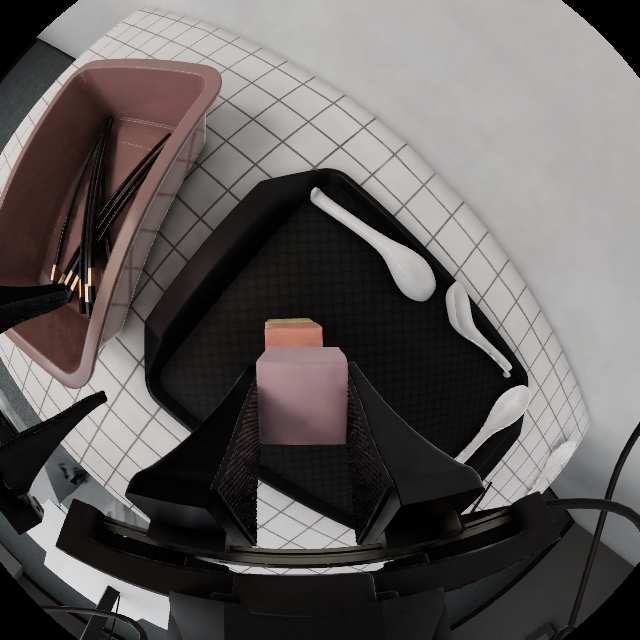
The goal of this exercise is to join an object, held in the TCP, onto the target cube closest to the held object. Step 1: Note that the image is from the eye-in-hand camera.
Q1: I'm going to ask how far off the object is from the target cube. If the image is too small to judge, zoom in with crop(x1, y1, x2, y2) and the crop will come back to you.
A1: crop(240, 310, 370, 440)
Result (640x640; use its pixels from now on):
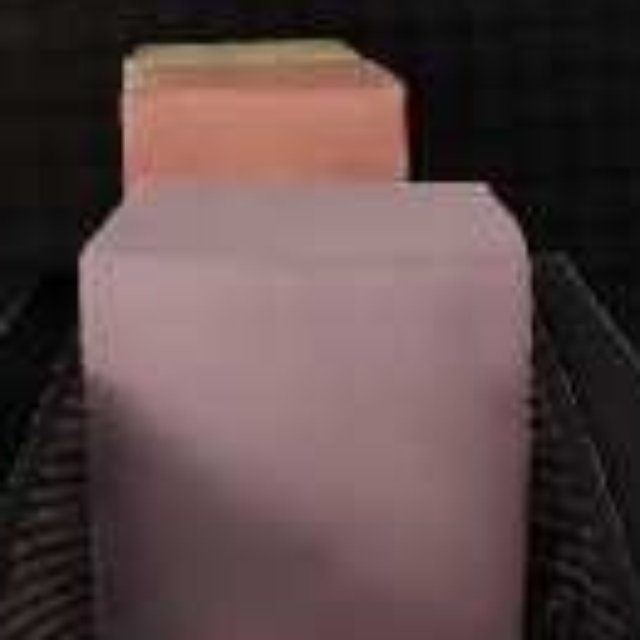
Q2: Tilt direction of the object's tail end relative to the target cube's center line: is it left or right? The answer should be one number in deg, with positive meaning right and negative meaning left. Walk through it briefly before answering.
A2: Leading end at (311, 348)
30 mm back along its center line: (309, 455)
If it were straight, that would be at (333, 459)
The difference has a component of 24.2 px left
At about 12.88 px/mm, that's 24.2 / 12.88 = 1.9 mm
Its tail end leans asin(1.9 / 30) = 4° that way, so its leading end points right
=> -4
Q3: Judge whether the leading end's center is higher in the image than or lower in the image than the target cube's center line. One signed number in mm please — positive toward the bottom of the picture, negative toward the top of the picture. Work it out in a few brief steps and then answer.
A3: Leading end at (311, 348), target cube at (268, 228)
Gap along the axis ≈ 32.3 mm
Pushed straight on, it lands at (296, 271)
Its miss has a component of 43.6 px toward the bottom of the picture
Scale that way ≈ 8.0 px/mm
Offset = 43.6 / 8.0 = 5.4 mm
=> +5.4
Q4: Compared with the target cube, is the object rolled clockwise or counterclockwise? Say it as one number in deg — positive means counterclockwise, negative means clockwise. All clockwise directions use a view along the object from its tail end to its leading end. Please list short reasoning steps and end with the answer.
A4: Across its leading end, its midline runs from (139, 345) to (483, 348)
Matched to the target cube, that would run from (140, 351) to (483, 342)
So it's rolled about 2° clockwise
=> -2
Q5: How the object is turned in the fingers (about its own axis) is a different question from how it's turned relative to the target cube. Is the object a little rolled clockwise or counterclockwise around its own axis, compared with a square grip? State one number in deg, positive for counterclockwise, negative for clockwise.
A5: -1
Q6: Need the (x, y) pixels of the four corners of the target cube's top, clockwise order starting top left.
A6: (119, 90), (406, 81), (412, 358), (134, 369)
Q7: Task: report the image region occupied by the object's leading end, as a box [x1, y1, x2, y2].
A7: [137, 177, 488, 504]
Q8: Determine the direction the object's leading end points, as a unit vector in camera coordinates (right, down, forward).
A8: [-0.05, -0.07, 1.00]
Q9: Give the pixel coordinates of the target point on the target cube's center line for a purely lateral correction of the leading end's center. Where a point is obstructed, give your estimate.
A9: (276, 296)
